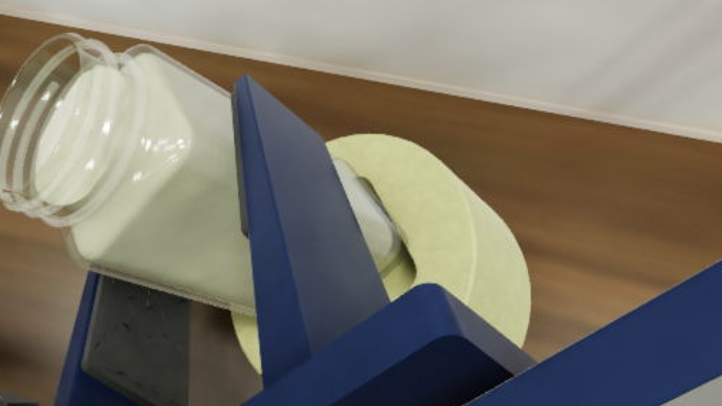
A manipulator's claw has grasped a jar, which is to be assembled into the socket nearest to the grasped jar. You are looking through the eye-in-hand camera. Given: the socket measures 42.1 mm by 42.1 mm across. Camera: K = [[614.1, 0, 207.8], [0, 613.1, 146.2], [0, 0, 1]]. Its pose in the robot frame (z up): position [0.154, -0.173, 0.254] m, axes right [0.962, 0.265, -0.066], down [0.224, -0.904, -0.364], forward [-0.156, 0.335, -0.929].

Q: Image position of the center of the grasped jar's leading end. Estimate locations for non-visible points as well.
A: [326, 243]
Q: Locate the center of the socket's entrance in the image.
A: [334, 258]
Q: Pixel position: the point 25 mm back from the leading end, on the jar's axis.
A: [272, 220]
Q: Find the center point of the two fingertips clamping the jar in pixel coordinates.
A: [209, 179]
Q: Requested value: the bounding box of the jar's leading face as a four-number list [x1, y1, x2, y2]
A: [253, 151, 418, 344]
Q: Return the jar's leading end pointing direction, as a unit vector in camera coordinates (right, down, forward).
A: [0.70, 0.35, 0.62]
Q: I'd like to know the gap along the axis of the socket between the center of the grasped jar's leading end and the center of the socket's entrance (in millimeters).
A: 6.9 mm
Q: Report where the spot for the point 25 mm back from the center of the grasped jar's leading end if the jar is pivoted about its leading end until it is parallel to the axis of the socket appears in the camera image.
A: [275, 213]
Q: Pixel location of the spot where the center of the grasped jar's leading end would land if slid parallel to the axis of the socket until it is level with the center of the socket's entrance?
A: [338, 251]
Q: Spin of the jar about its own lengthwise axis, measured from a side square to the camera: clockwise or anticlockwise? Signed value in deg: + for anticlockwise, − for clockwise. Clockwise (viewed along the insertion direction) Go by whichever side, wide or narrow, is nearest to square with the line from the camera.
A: -28
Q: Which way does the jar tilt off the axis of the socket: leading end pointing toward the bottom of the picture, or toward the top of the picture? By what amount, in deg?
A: Up, 4 degrees
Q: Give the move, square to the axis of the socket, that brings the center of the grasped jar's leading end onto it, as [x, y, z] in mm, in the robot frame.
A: [-0.8, -2.3, -0.7]
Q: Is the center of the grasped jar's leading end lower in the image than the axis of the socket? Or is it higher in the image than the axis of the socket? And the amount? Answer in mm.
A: Higher, 2.5 mm
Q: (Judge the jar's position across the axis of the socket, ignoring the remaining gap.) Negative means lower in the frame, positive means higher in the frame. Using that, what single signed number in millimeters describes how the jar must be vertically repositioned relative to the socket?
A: -2.5 mm
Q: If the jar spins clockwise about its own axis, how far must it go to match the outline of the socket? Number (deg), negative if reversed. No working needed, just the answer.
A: 8
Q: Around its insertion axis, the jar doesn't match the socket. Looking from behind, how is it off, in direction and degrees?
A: Counter-clockwise by 8°
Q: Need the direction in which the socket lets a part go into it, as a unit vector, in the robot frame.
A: [0.64, 0.00, -0.77]
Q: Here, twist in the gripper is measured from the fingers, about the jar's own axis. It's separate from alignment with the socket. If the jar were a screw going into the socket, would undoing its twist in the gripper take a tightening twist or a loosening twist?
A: It would take a tightening twist of 7 degrees.
